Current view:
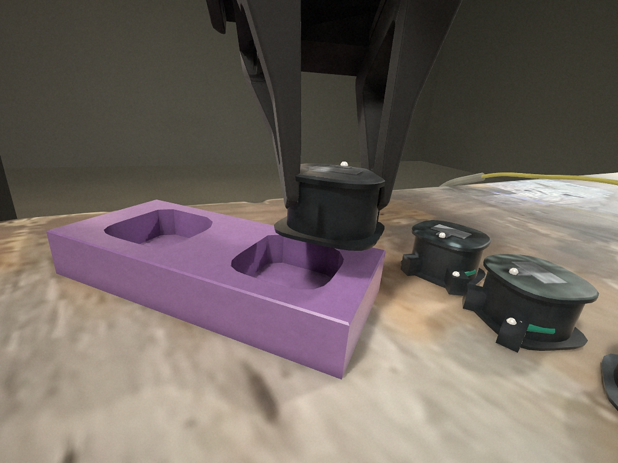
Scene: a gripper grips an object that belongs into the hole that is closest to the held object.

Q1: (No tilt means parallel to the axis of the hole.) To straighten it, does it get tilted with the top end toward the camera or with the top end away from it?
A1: Top toward

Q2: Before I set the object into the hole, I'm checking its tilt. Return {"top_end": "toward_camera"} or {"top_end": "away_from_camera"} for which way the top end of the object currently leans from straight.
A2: {"top_end": "away_from_camera"}

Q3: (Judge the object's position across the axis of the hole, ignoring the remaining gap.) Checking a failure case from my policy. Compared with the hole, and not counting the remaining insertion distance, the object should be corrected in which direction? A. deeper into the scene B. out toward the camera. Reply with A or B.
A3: B

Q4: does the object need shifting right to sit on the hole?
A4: no

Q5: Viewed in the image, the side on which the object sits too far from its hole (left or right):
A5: Right
